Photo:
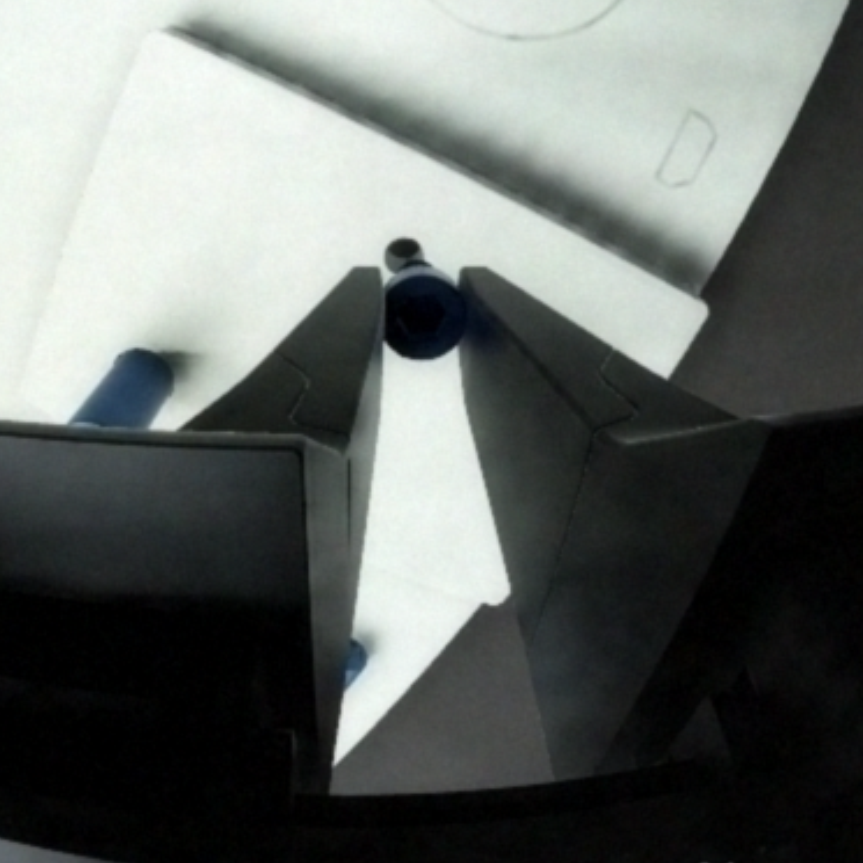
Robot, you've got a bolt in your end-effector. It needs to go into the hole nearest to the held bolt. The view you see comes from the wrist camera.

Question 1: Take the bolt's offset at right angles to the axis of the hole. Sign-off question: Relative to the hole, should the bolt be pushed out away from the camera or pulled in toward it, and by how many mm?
Out away from the camera, 5.6 mm
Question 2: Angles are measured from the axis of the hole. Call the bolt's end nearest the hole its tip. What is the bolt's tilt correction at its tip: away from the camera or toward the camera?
The tip needs 8.0° toward the camera.
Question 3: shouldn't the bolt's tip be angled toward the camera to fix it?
yes
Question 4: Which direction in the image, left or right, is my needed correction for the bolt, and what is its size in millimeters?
Left, 2.1 mm
